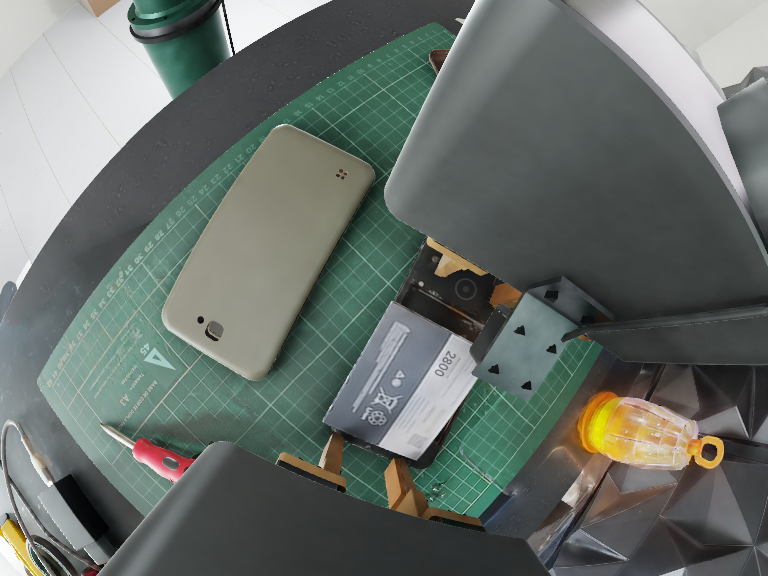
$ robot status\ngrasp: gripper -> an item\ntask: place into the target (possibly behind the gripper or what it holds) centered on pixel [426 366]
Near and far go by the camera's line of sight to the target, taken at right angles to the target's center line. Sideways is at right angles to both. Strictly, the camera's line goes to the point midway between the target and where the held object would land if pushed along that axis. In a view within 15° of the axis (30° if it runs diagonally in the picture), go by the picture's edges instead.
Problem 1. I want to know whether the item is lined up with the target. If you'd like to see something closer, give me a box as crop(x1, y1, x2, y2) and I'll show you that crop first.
crop(150, 196, 530, 576)
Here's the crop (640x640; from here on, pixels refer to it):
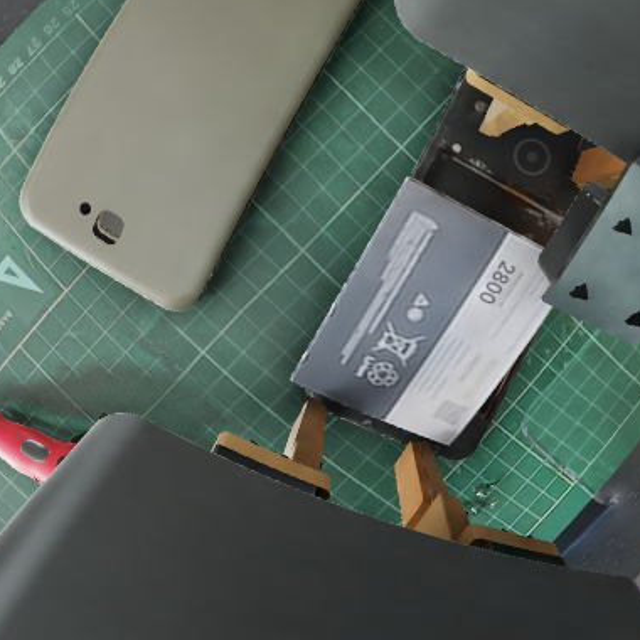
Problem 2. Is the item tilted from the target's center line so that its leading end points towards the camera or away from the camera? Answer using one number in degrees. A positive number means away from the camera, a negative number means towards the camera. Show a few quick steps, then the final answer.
Leading end at [430, 325]
10 mm back along its center line: [432, 341]
If it were straight, that would be at [439, 331]
The difference has a component of 0.5 px towards the camera
At about 3.22 px/mm, that's 0.5 / 3.22 = 0.2 mm
Its tail end leans asin(0.2 / 10) = 1° that way, so its leading end points away from the camera
Answer: 1
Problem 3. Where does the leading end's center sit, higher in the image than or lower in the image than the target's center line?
Lower
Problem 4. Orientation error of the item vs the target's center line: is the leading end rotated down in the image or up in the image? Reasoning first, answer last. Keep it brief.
Leading end at [430, 325]
10 mm back along its center line: [432, 341]
If it were straight, that would be at [439, 331]
The difference has a component of 11.5 px down in the image
At about 3.4 px/mm, that's 11.5 / 3.4 = 3.4 mm
Its tail end leans asin(3.4 / 10) = 20° that way, so its leading end points up in the image
Answer: Up
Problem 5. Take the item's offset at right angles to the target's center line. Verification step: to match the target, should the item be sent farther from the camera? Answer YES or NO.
YES
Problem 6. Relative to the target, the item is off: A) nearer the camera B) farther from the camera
A
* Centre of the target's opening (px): [466, 287]
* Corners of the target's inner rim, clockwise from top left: [440, 141], [583, 222], [488, 420], [332, 353]
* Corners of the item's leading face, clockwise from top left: [408, 173], [576, 263], [447, 443], [291, 375]
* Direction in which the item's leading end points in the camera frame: [0.00, -0.18, 0.98]
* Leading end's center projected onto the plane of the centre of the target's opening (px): [416, 315]
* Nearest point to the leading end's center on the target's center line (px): [484, 293]
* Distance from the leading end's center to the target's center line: 19.8 mm
